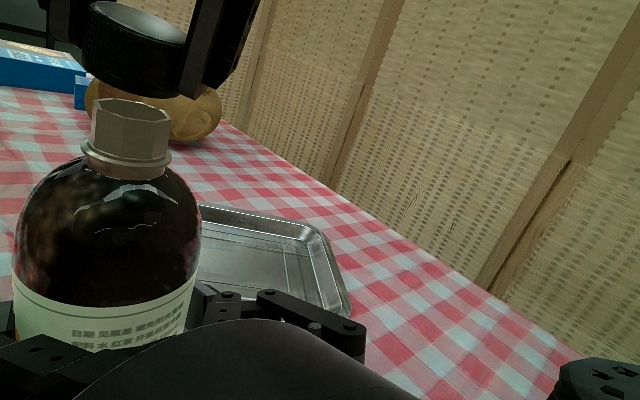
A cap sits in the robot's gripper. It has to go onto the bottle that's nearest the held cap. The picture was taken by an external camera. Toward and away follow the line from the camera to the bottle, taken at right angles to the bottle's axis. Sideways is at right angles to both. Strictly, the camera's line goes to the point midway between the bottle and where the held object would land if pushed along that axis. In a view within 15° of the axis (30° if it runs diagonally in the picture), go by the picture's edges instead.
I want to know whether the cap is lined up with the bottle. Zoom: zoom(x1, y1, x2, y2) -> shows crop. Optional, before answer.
zoom(50, 20, 220, 190)
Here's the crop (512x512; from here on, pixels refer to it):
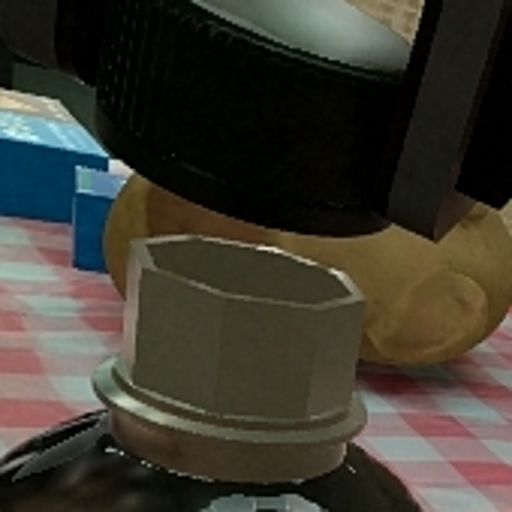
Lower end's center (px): x=256, y=168
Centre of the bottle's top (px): x=252, y=270
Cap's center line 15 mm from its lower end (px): x=284, y=32
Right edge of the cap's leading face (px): x=397, y=211
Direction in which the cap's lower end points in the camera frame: [-0.45, 0.76, 0.48]
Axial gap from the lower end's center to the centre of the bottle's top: 11.6 mm
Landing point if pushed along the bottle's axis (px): x=244, y=270
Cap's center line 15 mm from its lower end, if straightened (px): x=272, y=23

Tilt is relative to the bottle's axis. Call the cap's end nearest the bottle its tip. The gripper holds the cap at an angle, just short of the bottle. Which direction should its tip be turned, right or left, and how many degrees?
Right, 4.3 degrees

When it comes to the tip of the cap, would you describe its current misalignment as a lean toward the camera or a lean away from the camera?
Away

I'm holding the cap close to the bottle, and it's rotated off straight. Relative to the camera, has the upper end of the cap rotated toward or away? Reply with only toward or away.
toward
